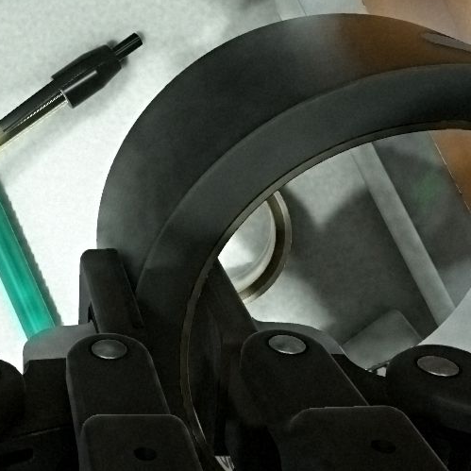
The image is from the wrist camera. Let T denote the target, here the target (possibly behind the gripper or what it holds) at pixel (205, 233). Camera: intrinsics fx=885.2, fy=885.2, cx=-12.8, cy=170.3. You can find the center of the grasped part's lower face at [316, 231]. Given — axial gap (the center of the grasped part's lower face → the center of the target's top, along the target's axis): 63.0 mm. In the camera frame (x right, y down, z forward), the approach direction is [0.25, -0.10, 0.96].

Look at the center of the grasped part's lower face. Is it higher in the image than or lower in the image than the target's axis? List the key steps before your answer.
Leading end at [316, 231], target at [205, 233]
Gap along the axis ≈ 63.0 mm
Pushed straight on, it lands at [292, 195]
Its miss has a component of 41.2 px toward the top of the picture
Scale that way ≈ 3.38 px/mm
Offset = 41.2 / 3.38 = 12.2 mm
Answer: higher

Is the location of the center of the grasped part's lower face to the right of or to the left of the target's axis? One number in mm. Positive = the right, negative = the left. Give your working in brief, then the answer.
Leading end at [316, 231], target at [205, 233]
Gap along the axis ≈ 63.0 mm
Pushed straight on, it lands at [292, 195]
Its miss has a component of 85.0 px to the right
Scale that way ≈ 3.55 px/mm
Offset = 85.0 / 3.55 = 23.9 mm
Answer: 23.9

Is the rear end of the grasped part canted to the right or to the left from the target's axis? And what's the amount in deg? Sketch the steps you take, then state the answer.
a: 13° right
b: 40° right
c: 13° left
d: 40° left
Leading end at [316, 231]
30 mm back along its center line: [371, 295]
If it were straight, that would be at [334, 257]
The difference has a component of 40.0 px to the right
At about 5.69 px/mm, that's 40.0 / 5.69 = 7.0 mm
Its rear end leans asin(7.0 / 30) = 13° that way, so its leading end points to the left
Answer: a

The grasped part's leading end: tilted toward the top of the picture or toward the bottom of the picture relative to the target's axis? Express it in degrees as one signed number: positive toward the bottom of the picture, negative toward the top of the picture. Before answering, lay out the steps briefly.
Leading end at [316, 231]
30 mm back along its center line: [371, 295]
If it were straight, that would be at [334, 257]
The difference has a component of 37.8 px toward the bottom of the picture
At about 5.22 px/mm, that's 37.8 / 5.22 = 7.2 mm
Its rear end leans asin(7.2 / 30) = 14° that way, so its leading end points toward the top of the picture
Answer: -14

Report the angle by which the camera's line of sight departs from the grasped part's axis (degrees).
31°

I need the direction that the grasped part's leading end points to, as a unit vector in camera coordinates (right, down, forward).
[0.00, -0.34, 0.94]

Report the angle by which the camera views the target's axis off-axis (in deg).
10°

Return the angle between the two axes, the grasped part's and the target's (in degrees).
20°
